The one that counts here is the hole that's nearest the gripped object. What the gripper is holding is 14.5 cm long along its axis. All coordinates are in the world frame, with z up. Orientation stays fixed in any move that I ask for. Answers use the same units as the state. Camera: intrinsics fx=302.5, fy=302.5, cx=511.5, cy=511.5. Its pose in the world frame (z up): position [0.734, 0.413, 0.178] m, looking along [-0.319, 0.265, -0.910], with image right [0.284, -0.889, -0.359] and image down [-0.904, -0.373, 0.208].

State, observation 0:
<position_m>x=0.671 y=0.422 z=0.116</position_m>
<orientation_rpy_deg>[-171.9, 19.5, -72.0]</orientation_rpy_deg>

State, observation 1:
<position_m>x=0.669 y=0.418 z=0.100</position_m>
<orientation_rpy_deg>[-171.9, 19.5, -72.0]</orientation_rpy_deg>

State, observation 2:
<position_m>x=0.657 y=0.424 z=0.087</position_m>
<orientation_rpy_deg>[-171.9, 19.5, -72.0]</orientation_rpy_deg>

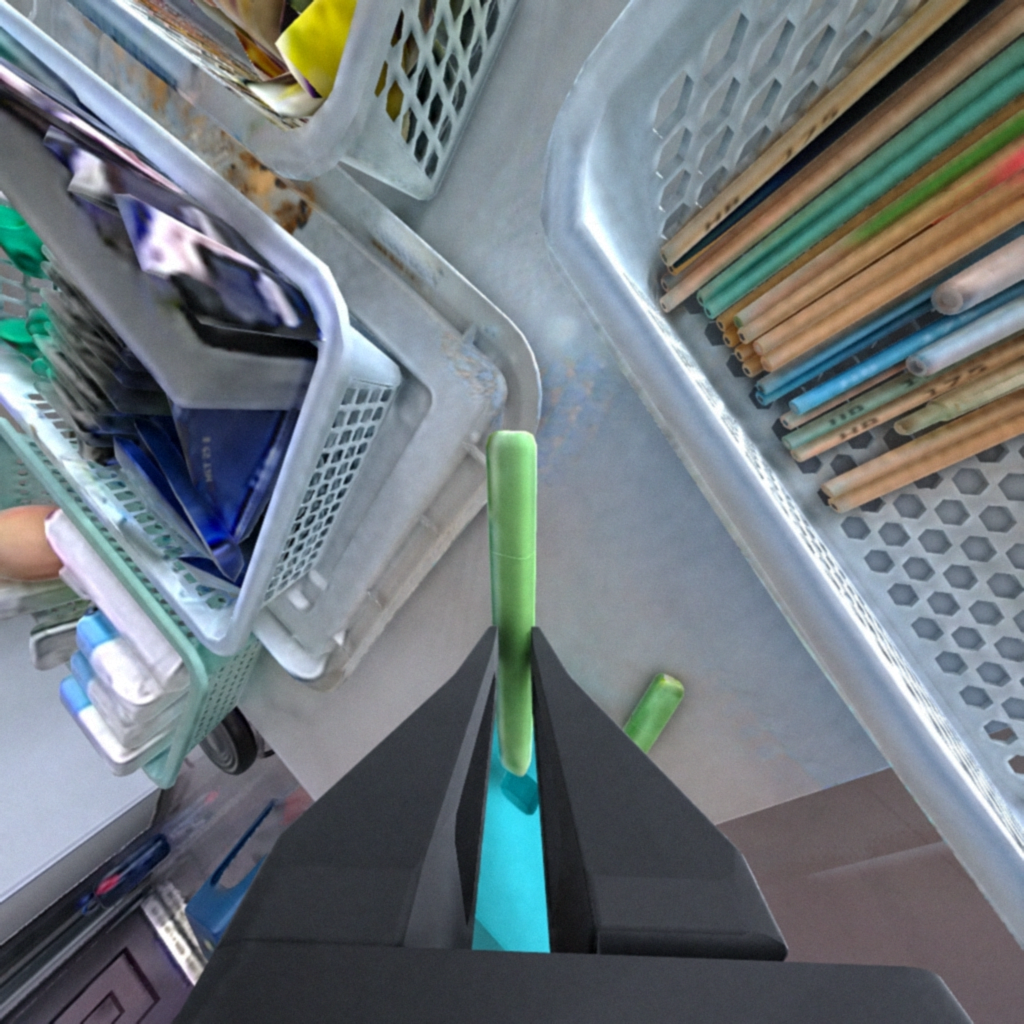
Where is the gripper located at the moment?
x=0.657 y=0.424 z=0.087

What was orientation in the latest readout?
[-171.9, 19.5, -72.0]

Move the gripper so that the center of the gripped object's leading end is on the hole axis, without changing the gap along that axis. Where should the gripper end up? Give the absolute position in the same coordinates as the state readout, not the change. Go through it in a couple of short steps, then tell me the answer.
Now at x=0.657 y=0.424 z=0.087
Move by x=0.000 y=-0.007 z=-0.004
x: 0.657 + 0.000 = 0.657
y: 0.424 - 0.007 = 0.417
z: 0.087 - 0.004 = 0.083
Final answer: x=0.657 y=0.417 z=0.083

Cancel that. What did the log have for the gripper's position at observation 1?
x=0.669 y=0.418 z=0.100

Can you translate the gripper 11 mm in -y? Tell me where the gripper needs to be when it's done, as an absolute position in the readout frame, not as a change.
x=0.657 y=0.413 z=0.087
